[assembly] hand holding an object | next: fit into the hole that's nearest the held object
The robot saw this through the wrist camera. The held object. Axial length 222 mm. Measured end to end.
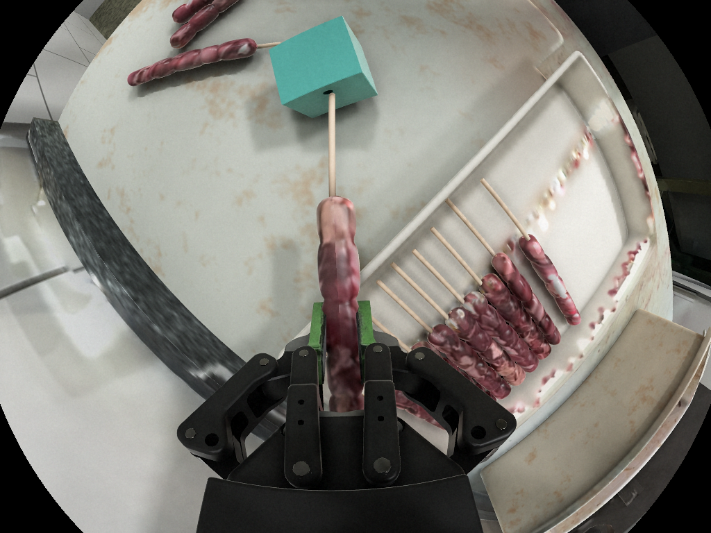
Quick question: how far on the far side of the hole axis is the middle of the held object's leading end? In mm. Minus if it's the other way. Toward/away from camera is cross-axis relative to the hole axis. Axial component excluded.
-2
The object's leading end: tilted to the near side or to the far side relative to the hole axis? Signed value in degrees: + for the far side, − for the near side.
12
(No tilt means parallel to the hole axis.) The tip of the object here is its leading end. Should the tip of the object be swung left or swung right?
It should be swung left.
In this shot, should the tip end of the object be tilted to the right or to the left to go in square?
It should be tilted to the left.
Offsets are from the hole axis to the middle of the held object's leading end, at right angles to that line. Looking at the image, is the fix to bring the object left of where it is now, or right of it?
The fix is to bring it left.
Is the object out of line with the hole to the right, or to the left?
right
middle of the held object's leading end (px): [331, 94]
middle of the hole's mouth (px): [328, 92]
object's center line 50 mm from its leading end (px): [333, 161]
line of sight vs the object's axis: 54°
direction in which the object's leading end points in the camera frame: [-0.05, -1.00, -0.04]
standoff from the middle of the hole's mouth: 3 mm
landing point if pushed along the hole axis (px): [330, 90]
